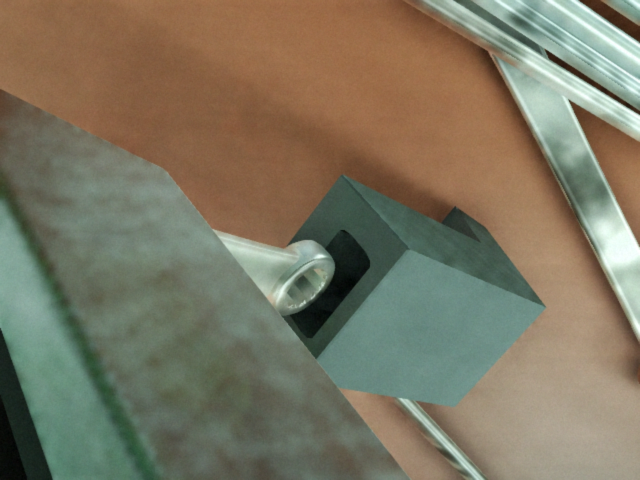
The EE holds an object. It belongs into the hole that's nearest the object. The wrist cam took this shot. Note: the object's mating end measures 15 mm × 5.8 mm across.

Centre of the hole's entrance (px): (325, 283)
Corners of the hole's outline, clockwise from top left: (343, 225), (374, 262), (308, 342), (282, 303)
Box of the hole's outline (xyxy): [282, 225, 374, 342]
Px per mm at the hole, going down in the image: 5.1
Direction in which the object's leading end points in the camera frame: [0.49, 0.17, 0.86]
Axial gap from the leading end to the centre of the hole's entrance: 0.16 cm
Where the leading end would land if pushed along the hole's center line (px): (321, 284)

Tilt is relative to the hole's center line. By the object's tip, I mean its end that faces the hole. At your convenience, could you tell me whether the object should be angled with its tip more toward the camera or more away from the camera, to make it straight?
Toward

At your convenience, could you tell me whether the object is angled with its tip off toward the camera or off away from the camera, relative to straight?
Away
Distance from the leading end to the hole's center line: 0.10 cm
